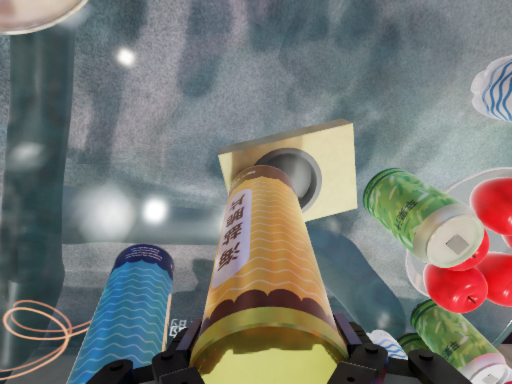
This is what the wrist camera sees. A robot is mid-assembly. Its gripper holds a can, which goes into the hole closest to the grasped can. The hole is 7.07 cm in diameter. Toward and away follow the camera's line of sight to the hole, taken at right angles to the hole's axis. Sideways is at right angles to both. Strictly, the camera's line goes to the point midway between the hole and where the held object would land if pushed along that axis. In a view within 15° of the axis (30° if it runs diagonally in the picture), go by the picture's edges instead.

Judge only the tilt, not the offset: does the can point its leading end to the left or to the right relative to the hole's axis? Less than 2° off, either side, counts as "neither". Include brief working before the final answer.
Leading end at (262, 196)
50 mm back along its center line: (263, 219)
If it were straight, that would be at (273, 220)
The difference has a component of 8.2 px to the left
At about 1.15 px/mm, that's 8.2 / 1.15 = 7.1 mm
Its back end leans asin(7.1 / 50) = 8° that way, so its leading end points to the right
So: Right
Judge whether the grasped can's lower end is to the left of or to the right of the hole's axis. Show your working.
Leading end at (262, 196), hole at (284, 185)
Gap along the axis ≈ 9.9 mm
Pushed straight in, it lands at (260, 192)
Its miss has a component of 24.6 px to the left
Scale that way ≈ 0.95 px/mm
Offset = 24.6 / 0.95 = 25.9 mm
So: Left
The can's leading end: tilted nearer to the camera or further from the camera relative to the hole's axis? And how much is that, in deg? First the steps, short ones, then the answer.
Leading end at (262, 196)
50 mm back along its center line: (263, 219)
If it were straight, that would be at (273, 220)
The difference has a component of 4.9 px nearer to the camera
At about 0.99 px/mm, that's 4.9 / 0.99 = 4.9 mm
Its back end leans asin(4.9 / 50) = 6° that way, so its leading end points further from the camera
So: 6° further
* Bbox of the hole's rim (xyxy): [252, 153, 316, 215]
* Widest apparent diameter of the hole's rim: 67 px
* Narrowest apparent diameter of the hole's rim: 59 px
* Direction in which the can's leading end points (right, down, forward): [0.00, -0.39, 0.92]
